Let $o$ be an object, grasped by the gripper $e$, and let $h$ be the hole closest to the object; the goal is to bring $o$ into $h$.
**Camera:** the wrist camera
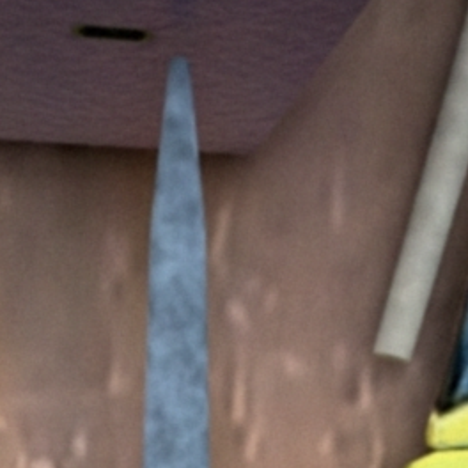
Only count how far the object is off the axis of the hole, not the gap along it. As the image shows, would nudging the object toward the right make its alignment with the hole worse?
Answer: Yes

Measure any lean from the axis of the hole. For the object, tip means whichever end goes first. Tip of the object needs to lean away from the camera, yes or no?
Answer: No

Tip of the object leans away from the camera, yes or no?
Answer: Yes
